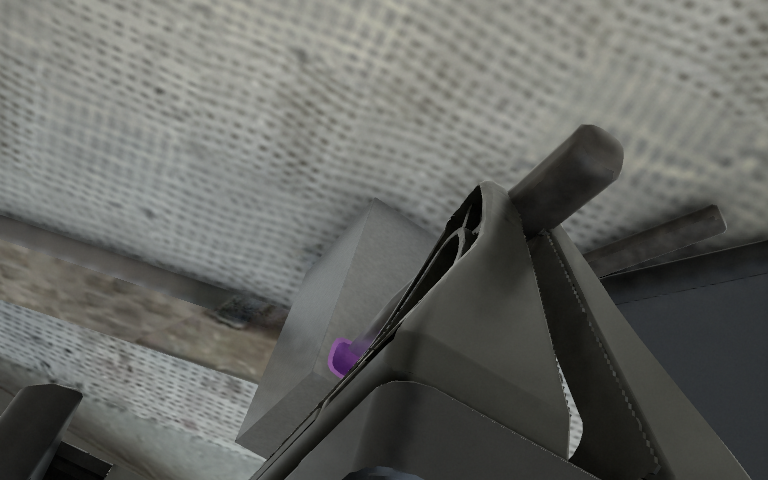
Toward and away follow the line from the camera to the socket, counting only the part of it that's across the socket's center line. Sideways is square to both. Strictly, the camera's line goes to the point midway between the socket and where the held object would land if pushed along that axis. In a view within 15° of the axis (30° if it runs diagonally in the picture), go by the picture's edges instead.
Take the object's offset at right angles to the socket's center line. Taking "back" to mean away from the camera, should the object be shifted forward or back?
forward

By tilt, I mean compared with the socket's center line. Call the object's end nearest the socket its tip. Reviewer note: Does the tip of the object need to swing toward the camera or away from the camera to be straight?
The tip needs to swing 11° toward the camera.
